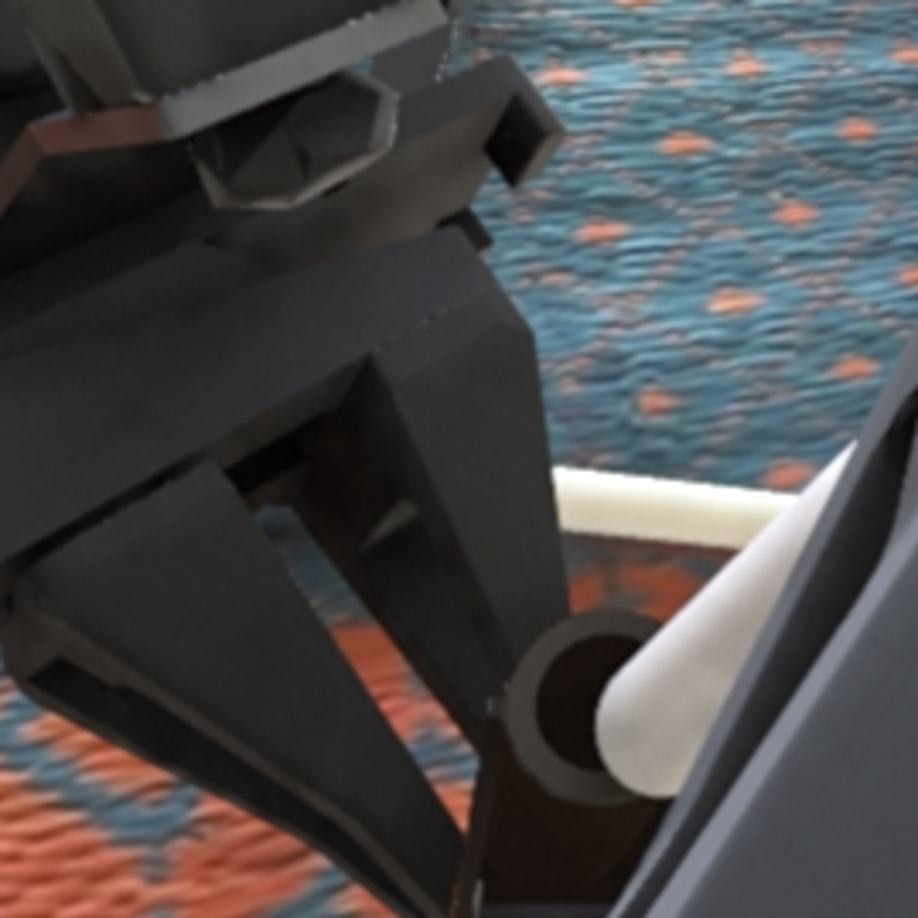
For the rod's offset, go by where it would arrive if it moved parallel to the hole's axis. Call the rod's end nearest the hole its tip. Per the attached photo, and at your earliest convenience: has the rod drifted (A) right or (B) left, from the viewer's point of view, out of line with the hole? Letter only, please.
A
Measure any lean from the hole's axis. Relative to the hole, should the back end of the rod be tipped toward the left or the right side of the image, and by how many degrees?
Toward the left side, 7 degrees
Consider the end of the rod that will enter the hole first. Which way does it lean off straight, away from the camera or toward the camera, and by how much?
Away from the camera, 5°
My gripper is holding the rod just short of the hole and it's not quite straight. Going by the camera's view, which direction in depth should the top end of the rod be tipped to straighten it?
Away from the camera
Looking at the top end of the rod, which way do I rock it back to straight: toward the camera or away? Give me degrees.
Away from the camera, 5°
